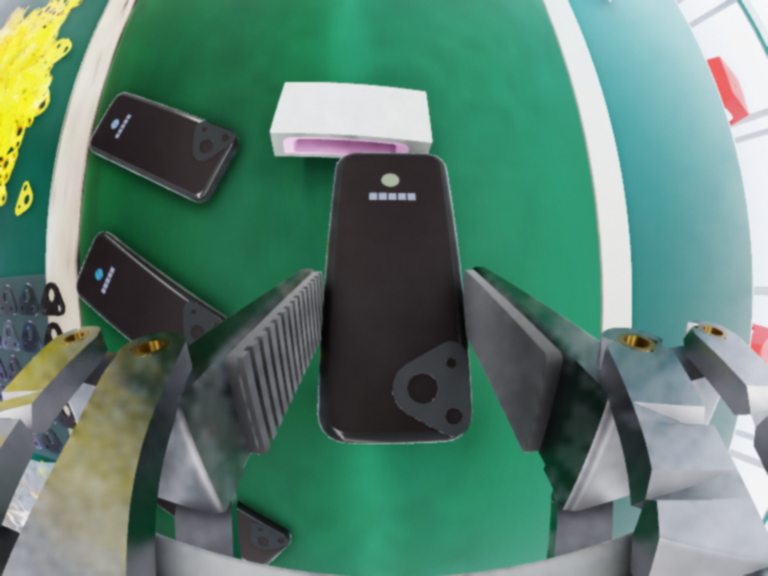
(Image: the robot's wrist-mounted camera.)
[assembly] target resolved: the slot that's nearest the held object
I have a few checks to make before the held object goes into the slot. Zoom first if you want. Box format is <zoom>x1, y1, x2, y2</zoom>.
<zoom>190, 50, 630, 490</zoom>
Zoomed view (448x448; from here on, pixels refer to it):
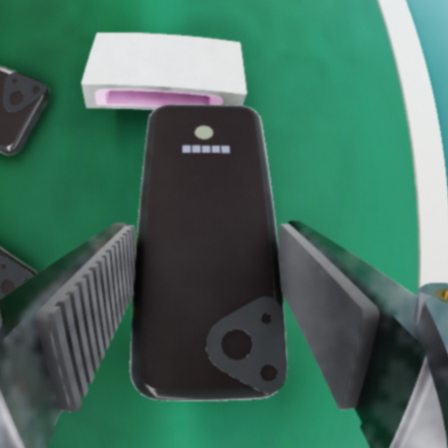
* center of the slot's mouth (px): [158, 98]
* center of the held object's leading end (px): [204, 108]
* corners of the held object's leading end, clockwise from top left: [158, 102], [250, 103], [248, 115], [159, 114]
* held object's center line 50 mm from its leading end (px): [206, 207]
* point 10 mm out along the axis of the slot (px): [157, 115]
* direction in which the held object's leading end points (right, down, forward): [-0.01, -0.92, 0.40]
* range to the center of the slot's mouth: 15.8 cm
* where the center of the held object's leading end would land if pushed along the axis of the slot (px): [204, 95]

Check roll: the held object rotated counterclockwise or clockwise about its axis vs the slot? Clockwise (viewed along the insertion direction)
counterclockwise

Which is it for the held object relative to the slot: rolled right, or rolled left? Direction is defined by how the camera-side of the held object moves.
left

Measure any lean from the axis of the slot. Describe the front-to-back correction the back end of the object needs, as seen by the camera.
Leaning away from the camera

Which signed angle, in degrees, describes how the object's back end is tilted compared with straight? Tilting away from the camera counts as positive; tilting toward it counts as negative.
-5°

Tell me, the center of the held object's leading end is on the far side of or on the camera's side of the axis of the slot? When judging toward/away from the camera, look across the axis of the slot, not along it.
camera's side

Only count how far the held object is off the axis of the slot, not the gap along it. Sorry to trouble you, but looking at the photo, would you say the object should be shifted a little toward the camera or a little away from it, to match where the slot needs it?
away

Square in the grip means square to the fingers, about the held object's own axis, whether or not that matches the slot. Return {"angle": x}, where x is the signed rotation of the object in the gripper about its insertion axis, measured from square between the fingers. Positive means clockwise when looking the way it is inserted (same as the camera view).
{"angle": 2}

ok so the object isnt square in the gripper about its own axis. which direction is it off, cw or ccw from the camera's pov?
cw
